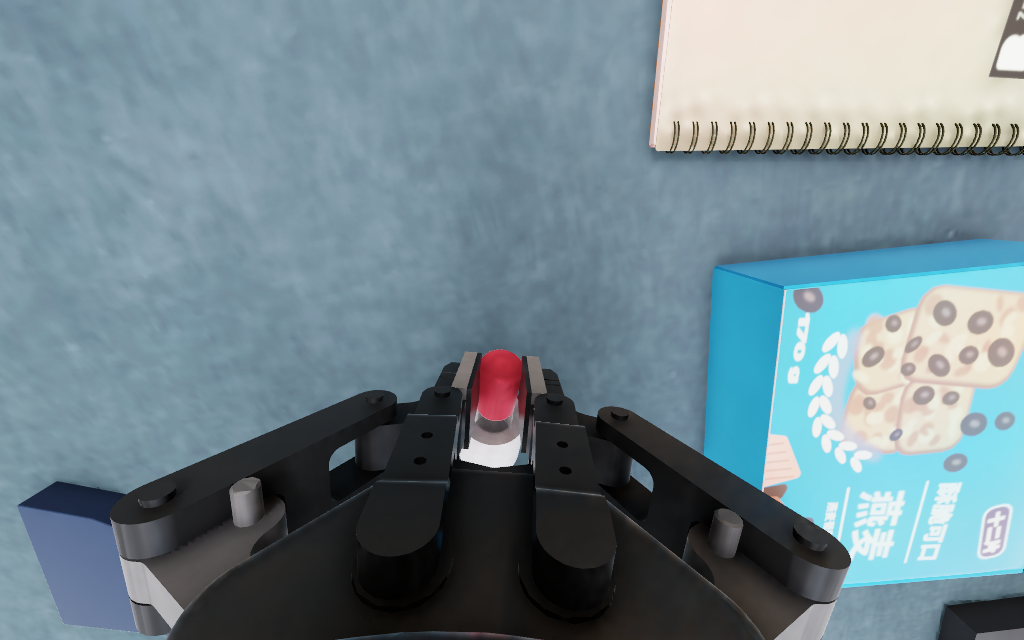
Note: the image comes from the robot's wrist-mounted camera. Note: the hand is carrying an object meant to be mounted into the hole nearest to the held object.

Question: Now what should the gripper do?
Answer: It's lined up and straight, so push it straight in.
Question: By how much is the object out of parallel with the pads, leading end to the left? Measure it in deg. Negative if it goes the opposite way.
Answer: 3
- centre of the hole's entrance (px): [493, 415]
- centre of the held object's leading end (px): [495, 405]
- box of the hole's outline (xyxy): [473, 398, 512, 432]
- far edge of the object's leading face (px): [497, 389]
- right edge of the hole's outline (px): [512, 417]
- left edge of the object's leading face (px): [476, 402]
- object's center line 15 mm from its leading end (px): [498, 385]
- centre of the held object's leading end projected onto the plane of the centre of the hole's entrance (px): [494, 415]
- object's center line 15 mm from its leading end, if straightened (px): [498, 385]
